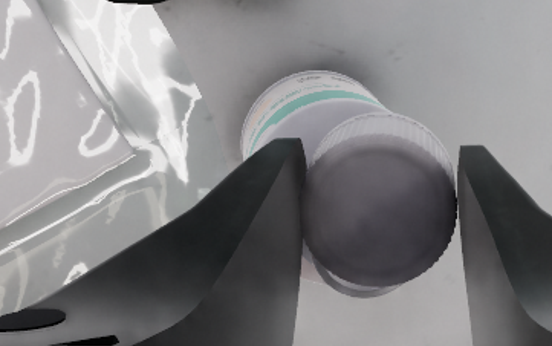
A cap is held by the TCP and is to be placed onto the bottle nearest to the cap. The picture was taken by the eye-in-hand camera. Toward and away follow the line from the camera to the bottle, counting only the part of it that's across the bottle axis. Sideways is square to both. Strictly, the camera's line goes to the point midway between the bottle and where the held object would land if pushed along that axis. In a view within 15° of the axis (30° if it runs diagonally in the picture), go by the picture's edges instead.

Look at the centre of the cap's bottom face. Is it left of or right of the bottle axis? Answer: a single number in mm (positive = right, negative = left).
8.0
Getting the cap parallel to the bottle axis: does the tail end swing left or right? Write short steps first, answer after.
Leading end at (381, 184)
20 mm back along its center line: (377, 213)
If it were straight, that would be at (402, 213)
The difference has a component of 21.3 px left
At about 5.93 px/mm, that's 21.3 / 5.93 = 3.6 mm
Its tail end leans asin(3.6 / 20) = 10° that way, so its leading end points right
Answer: right
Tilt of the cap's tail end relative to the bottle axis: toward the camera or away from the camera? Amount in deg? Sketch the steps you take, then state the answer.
Leading end at (381, 184)
20 mm back along its center line: (377, 213)
If it were straight, that would be at (402, 213)
The difference has a component of 13.0 px toward the camera
At about 5.58 px/mm, that's 13.0 / 5.58 = 2.3 mm
Its tail end leans asin(2.3 / 20) = 7° that way, so its leading end points away from the camera
Answer: toward, 7°
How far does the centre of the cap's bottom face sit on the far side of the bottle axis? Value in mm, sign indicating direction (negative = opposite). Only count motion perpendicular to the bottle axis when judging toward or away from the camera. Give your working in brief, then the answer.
Leading end at (381, 184), bottle at (368, 243)
Gap along the axis ≈ 3.2 mm
Pushed straight on, it lands at (378, 179)
Its miss has a component of 49.2 px toward the camera
Scale that way ≈ 4.82 px/mm
Offset = 49.2 / 4.82 = 10.2 mm
Answer: -10.2
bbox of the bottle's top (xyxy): [310, 187, 425, 297]
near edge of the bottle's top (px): (339, 196)
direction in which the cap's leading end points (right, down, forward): [-0.01, -0.17, 0.99]
